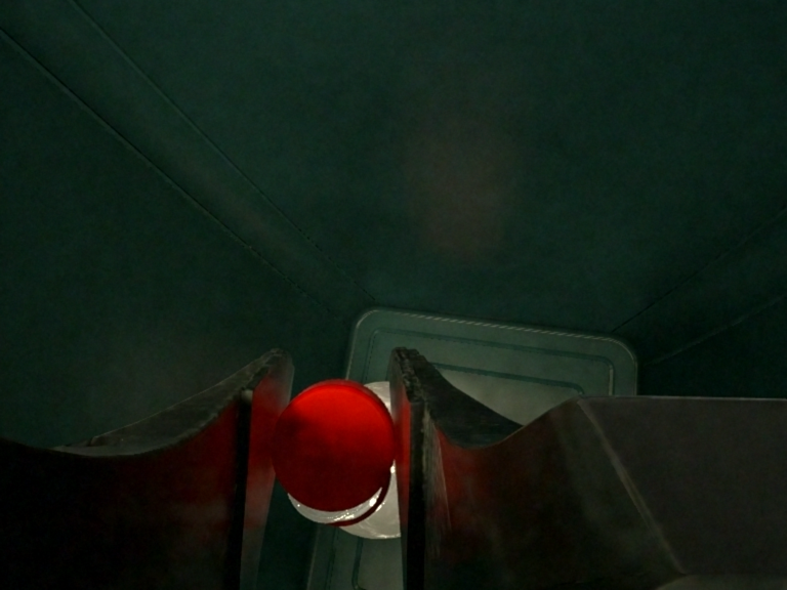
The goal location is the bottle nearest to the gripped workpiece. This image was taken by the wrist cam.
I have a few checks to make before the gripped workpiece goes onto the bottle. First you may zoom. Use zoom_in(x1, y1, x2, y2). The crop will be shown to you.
zoom_in(160, 270, 480, 590)
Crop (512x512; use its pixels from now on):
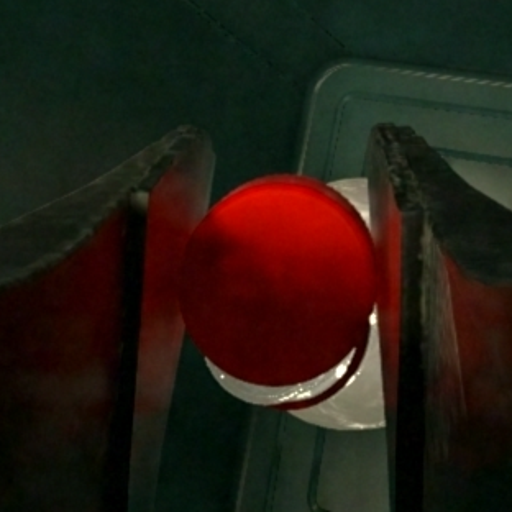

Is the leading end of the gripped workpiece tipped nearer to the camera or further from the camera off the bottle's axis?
further

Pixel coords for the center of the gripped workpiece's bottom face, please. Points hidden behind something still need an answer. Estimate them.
(284, 267)

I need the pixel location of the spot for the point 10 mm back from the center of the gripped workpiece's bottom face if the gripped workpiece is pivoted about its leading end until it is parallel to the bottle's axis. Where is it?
(264, 269)

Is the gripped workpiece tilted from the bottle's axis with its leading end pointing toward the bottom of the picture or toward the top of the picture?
up

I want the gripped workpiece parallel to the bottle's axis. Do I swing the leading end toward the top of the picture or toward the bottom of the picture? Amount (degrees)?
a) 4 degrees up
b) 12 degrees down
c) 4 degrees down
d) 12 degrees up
b

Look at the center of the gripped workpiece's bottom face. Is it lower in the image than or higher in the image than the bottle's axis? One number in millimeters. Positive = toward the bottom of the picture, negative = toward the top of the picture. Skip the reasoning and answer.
-9

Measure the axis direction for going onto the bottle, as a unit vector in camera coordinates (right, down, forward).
[0.21, 0.25, 0.94]

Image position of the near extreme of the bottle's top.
(331, 314)

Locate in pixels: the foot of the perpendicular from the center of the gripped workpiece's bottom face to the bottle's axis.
(253, 332)

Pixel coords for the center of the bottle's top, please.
(264, 328)

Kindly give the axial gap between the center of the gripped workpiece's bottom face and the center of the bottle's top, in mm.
6

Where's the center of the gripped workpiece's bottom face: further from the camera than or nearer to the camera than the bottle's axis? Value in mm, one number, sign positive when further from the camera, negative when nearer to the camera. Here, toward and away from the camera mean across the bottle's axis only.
-7

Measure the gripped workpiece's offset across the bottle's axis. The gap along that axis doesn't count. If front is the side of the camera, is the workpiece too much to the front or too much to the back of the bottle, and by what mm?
Too much to the front, 7 mm.

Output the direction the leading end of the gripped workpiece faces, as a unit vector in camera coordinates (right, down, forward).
[-0.02, 0.09, 1.00]

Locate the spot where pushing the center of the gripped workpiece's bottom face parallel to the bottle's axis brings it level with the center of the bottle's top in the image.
(295, 266)
